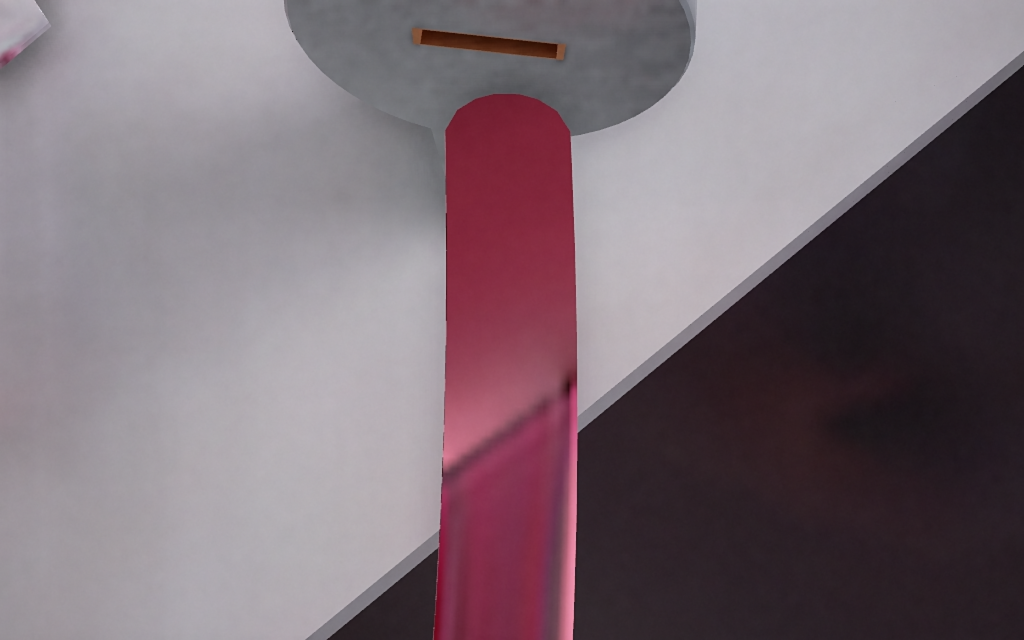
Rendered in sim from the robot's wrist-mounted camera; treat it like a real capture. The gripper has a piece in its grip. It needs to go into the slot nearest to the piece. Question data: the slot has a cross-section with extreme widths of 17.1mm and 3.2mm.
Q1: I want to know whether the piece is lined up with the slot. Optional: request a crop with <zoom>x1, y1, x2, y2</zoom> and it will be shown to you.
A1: <zoom>210, 0, 820, 610</zoom>
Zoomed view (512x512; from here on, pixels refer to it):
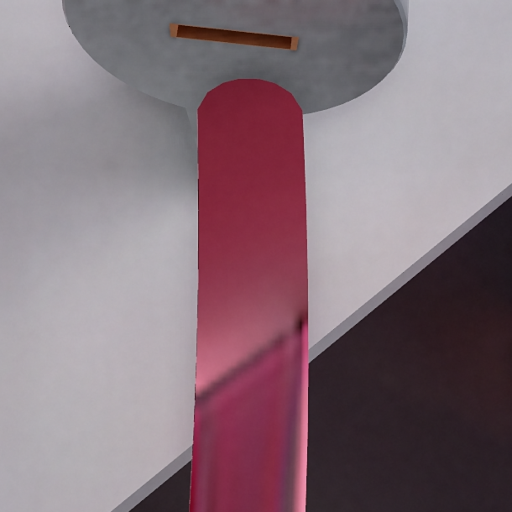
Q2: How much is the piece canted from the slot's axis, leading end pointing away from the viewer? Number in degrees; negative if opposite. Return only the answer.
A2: -6
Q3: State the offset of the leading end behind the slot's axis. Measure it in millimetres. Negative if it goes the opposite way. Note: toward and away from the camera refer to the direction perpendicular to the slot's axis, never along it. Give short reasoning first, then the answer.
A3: Leading end at (253, 80), slot at (233, 37)
Gap along the axis ≈ 7.1 mm
Pushed straight in, it lands at (257, 38)
Its miss has a component of 1.3 px toward the viewer
Scale that way ≈ 3.83 px/mm
Offset = 1.3 / 3.83 = 0.3 mm
Answer: -0.3
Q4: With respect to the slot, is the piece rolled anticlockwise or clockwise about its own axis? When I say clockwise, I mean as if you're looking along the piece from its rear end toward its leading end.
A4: Clockwise
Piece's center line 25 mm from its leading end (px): (247, 249)
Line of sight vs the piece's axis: 65°
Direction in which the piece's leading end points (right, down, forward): [0.03, -0.98, 0.21]
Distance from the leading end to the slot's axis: 3.5 mm
